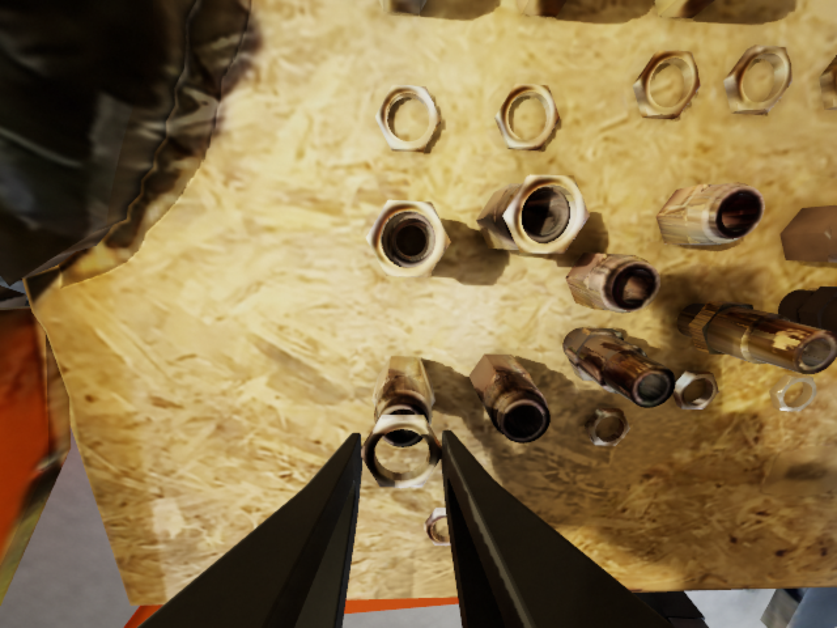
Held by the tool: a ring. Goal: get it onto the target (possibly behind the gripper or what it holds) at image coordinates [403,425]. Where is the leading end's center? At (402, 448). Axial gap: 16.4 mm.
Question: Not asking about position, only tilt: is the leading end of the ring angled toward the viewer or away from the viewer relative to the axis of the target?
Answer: Away
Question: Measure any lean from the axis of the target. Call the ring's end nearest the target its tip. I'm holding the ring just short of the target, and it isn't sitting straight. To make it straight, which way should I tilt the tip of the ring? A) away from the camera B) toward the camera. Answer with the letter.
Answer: B
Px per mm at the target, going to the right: 2.4
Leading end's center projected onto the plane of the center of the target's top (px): (402, 421)
